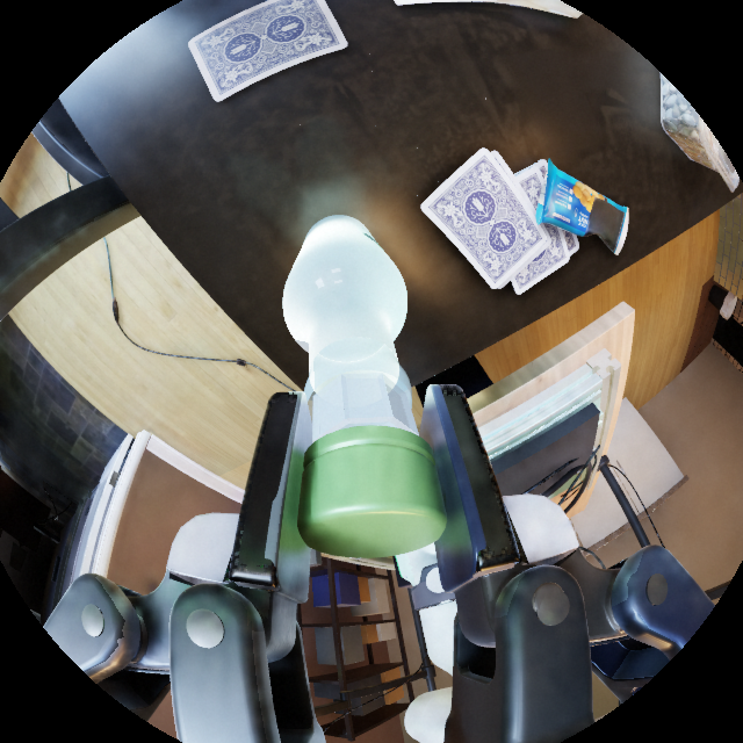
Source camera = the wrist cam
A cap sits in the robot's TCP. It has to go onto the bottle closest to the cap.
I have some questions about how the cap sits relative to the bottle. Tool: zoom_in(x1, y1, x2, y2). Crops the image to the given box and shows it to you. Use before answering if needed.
zoom_in(260, 370, 460, 570)
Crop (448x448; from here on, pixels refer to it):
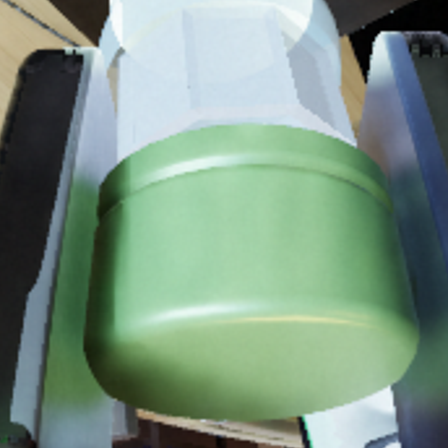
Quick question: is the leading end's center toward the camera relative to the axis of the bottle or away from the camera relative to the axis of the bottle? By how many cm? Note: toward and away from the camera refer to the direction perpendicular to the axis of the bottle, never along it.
Away, 0.3 cm
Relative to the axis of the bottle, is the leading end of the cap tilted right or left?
Right
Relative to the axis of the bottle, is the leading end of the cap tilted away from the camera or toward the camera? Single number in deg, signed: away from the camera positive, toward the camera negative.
1.6
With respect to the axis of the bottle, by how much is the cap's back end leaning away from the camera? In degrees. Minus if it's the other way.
-1.6
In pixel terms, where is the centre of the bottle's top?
[237, 182]
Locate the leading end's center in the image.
[243, 219]
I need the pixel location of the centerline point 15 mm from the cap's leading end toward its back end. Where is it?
[252, 370]
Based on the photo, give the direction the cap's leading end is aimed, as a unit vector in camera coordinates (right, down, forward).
[-0.05, -0.61, 0.79]
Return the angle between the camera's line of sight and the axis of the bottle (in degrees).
55.3°
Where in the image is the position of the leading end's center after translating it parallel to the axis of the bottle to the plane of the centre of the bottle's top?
[241, 202]
